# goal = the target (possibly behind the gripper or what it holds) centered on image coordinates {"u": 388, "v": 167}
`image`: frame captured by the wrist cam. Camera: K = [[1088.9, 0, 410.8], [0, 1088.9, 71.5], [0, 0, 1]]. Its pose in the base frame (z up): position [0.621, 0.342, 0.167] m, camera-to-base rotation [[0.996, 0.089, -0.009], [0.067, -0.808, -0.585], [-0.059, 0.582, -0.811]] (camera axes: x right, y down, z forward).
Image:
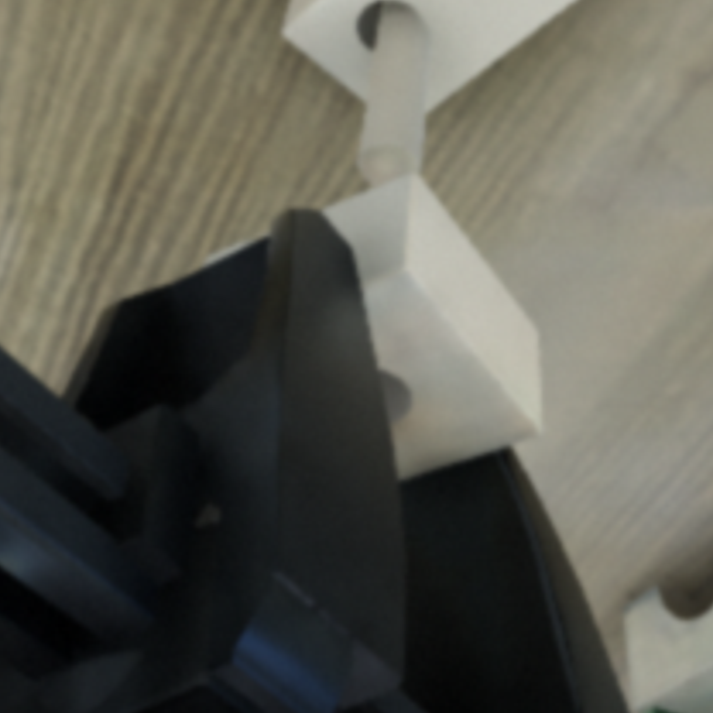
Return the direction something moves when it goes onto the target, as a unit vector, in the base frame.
[0.00, 0.00, -1.00]
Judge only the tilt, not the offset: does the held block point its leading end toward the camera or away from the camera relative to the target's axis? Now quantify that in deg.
0.1 degrees toward
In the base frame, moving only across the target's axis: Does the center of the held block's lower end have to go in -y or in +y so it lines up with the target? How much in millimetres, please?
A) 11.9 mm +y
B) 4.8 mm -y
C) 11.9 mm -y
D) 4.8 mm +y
B
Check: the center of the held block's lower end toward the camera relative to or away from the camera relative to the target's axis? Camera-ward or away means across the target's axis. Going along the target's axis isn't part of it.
Toward
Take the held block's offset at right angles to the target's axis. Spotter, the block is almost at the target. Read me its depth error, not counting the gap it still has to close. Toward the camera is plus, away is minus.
+4.8 mm
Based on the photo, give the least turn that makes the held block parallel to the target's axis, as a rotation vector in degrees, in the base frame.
[0, 0, 0]
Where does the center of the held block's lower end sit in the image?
(376, 294)
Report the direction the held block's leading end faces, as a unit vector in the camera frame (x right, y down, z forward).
[0.06, -0.58, 0.81]
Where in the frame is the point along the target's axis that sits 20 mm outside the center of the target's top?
(376, 268)
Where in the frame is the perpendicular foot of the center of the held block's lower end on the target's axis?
(370, 321)
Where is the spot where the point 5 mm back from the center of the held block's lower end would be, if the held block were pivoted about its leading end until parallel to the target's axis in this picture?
(372, 326)
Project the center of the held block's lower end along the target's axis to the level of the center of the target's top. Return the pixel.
(393, 142)
